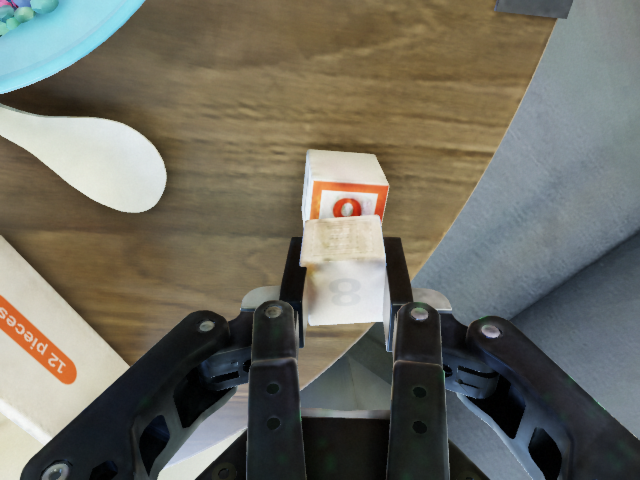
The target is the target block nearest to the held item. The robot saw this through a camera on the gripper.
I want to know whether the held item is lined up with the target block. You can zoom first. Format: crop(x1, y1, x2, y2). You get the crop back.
crop(240, 120, 440, 320)
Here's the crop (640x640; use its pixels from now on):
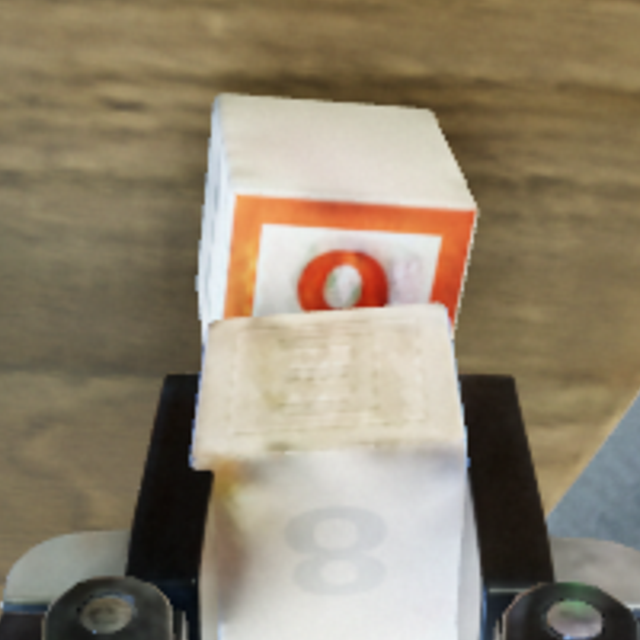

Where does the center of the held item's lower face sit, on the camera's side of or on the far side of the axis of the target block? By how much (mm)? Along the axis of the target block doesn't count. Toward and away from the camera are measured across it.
11.5 mm to the far side

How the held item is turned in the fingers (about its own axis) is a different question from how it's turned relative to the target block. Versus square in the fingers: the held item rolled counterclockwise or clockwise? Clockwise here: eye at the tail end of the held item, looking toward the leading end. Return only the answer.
counterclockwise

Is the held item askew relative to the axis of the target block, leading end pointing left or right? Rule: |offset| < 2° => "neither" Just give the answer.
right

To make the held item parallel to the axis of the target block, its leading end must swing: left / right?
left

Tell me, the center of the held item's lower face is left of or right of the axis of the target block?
left

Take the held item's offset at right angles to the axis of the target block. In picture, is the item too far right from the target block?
No

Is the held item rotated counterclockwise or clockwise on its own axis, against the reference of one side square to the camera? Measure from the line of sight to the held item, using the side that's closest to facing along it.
counterclockwise

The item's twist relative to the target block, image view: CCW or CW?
CCW

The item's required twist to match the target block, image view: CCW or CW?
CW
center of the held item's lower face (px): (334, 407)
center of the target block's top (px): (340, 309)
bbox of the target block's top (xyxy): [208, 189, 482, 417]
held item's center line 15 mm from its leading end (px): (336, 480)
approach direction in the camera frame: [-0.07, -0.54, 0.84]
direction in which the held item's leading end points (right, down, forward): [0.03, -0.55, 0.83]
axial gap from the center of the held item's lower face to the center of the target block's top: 3.3 mm
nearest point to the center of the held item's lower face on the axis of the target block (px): (344, 323)
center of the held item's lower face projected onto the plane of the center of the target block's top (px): (331, 392)
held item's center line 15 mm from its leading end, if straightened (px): (350, 478)
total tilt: 6°
